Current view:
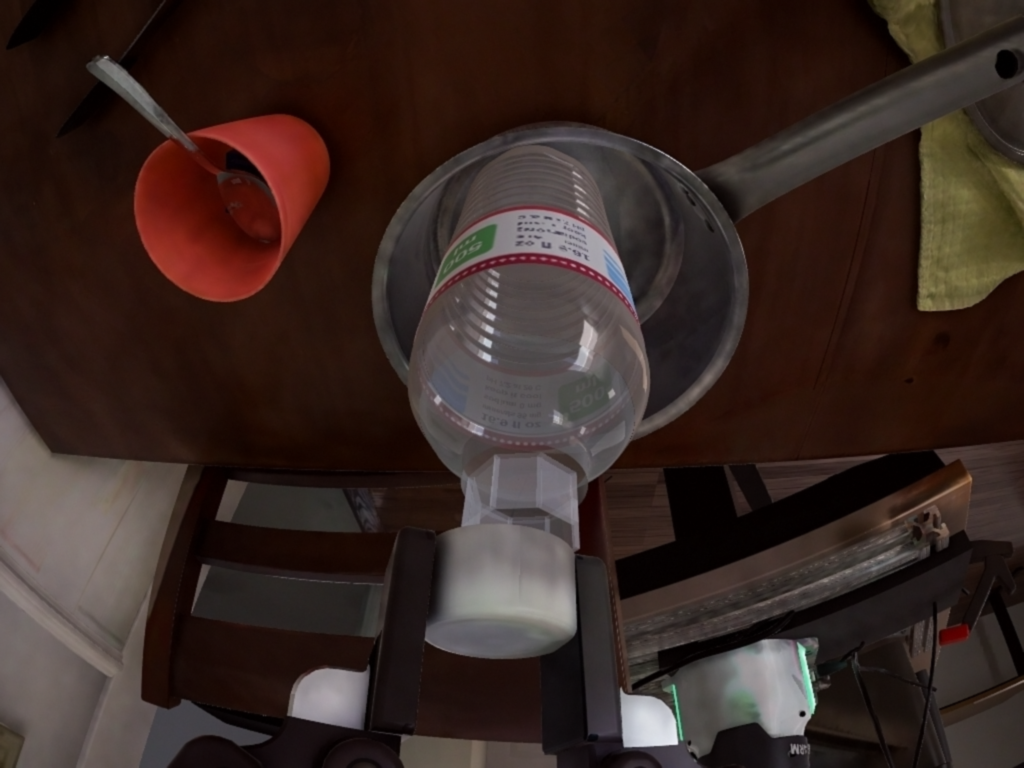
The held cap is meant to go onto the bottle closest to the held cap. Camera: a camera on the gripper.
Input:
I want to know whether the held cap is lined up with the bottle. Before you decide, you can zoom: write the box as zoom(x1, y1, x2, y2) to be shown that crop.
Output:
zoom(340, 460, 630, 750)
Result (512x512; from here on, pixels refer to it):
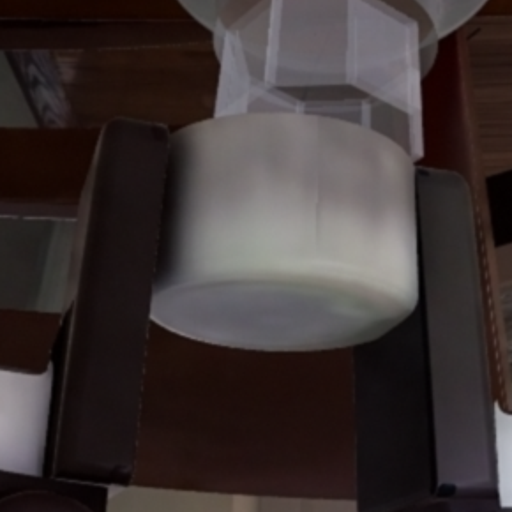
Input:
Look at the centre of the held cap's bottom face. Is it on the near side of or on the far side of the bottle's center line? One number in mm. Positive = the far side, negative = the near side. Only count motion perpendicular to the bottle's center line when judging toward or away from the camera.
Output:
+1.5
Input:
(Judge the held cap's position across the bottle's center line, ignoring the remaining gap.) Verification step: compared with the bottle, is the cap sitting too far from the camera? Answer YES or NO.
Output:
YES
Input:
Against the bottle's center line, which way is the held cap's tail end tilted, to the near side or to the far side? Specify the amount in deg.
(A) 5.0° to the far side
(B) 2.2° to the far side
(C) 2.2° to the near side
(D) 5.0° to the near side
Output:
A
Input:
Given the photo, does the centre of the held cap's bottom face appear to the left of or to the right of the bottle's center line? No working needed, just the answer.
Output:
Left
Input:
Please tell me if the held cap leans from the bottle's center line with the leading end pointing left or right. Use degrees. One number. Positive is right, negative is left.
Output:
-2.1
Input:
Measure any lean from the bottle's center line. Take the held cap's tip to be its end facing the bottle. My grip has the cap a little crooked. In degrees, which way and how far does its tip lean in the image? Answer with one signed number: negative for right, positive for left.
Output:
2.1°
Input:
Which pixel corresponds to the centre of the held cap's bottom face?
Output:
(281, 176)
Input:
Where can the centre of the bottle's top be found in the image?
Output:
(321, 138)
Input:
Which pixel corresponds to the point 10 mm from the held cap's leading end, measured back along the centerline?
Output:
(278, 259)
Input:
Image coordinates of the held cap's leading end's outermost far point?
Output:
(279, 228)
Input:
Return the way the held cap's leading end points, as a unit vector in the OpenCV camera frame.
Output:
[0.01, -0.70, 0.71]
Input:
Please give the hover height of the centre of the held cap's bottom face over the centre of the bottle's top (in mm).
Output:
4.6 mm
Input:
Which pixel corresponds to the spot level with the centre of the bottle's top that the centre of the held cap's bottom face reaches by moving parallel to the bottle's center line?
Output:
(283, 143)
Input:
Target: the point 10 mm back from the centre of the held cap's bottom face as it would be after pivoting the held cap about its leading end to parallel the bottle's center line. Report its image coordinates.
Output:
(275, 255)
